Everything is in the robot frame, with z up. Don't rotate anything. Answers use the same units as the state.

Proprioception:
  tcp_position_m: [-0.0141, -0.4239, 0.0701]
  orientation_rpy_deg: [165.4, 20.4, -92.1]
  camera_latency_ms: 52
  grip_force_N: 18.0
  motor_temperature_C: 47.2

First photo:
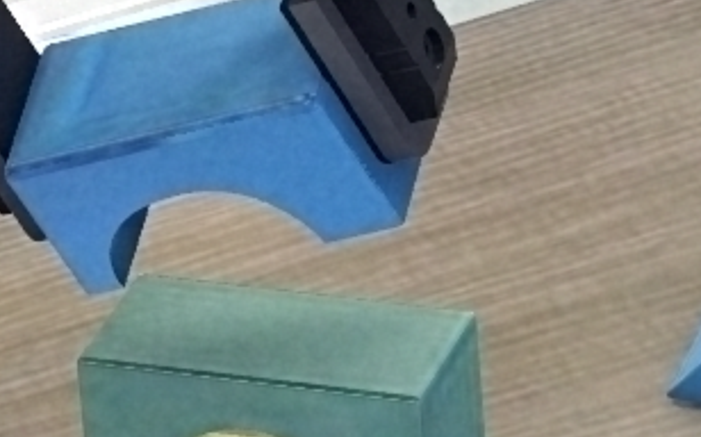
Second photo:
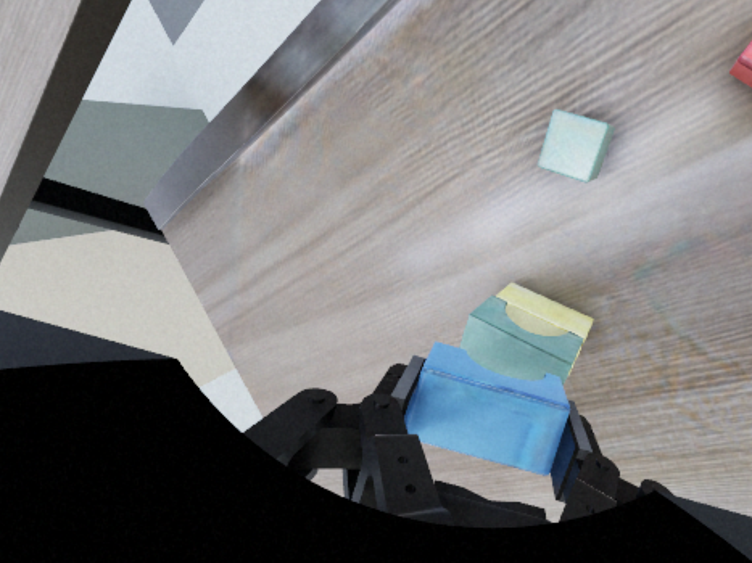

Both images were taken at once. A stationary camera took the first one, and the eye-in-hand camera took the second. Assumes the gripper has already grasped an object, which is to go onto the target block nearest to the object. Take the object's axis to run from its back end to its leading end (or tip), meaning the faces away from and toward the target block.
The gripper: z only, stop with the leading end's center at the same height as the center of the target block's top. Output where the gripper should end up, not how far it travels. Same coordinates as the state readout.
[-0.0141, -0.4239, 0.0433]
